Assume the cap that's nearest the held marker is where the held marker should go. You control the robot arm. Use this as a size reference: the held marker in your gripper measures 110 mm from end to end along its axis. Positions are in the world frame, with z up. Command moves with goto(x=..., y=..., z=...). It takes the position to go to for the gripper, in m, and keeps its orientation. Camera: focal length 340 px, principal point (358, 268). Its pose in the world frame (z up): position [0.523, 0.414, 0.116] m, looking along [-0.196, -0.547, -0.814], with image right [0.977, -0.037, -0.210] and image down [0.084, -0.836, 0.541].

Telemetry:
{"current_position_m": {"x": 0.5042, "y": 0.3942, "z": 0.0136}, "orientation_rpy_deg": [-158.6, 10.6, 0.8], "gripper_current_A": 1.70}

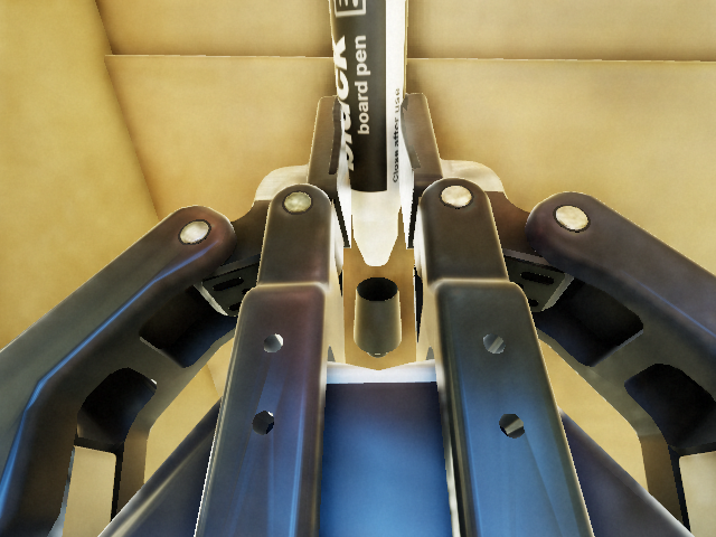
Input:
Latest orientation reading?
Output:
[-158.6, 10.6, 0.8]
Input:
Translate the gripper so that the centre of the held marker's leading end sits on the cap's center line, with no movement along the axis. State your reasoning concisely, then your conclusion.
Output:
Now at {"x": 0.5042, "y": 0.3942, "z": 0.0136}
Move by {"x": 0.0006, "y": 0.0000, "z": 0.0020}
x: 0.5042 + 0.0006 = 0.5048
y: 0.3942 + 0.0000 = 0.3942
z: 0.0136 + 0.0020 = 0.0156
=> goto(x=0.5048, y=0.3942, z=0.0156)
